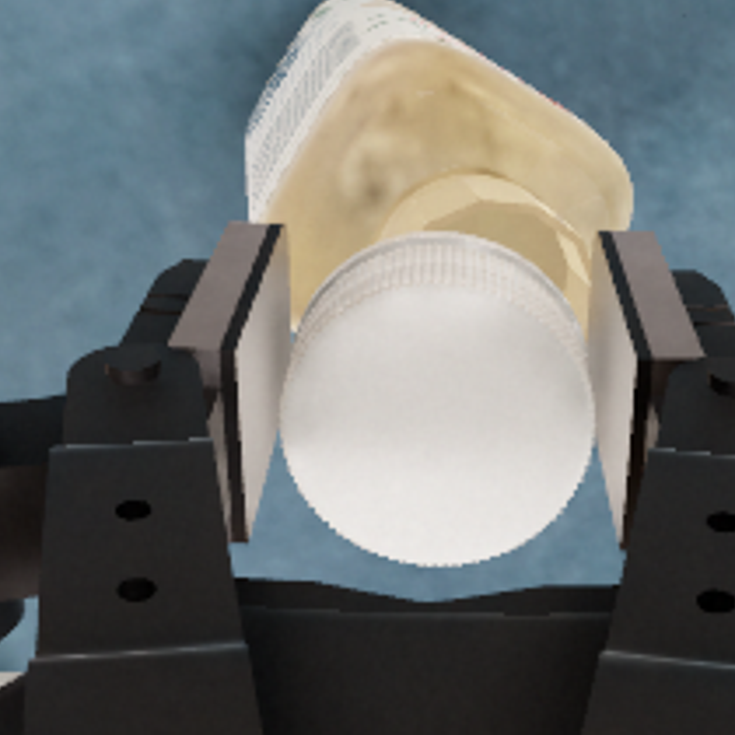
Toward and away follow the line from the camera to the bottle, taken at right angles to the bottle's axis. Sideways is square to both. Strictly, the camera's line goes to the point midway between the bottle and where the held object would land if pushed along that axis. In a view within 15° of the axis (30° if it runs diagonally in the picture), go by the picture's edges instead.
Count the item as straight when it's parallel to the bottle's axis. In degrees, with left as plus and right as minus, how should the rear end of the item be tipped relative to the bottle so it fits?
-8°
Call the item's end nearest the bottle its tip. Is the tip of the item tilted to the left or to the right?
The tip is tilted to the right.
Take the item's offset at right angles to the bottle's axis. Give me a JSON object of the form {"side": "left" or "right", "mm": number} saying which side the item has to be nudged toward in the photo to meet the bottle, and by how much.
{"side": "right", "mm": 11}
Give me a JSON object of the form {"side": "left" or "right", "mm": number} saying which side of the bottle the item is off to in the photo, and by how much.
{"side": "left", "mm": 11}
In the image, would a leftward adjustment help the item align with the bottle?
No
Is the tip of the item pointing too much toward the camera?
No
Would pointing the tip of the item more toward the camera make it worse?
No
